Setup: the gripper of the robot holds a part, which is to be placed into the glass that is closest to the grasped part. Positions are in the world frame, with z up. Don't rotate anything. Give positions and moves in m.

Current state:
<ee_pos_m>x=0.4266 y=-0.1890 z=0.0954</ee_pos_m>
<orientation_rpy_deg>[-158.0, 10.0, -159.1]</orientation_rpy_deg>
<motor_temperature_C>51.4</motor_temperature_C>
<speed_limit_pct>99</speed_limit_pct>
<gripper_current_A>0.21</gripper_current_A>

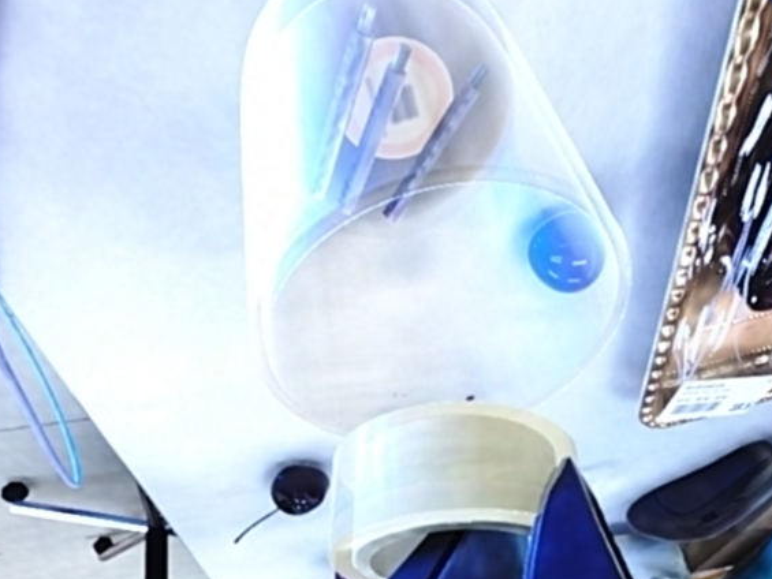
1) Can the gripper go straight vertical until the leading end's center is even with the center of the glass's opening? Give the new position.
x=0.4266 y=-0.1890 z=0.0611
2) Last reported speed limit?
99%
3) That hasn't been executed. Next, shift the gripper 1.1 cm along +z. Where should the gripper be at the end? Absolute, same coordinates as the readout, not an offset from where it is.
x=0.4266 y=-0.1890 z=0.1064
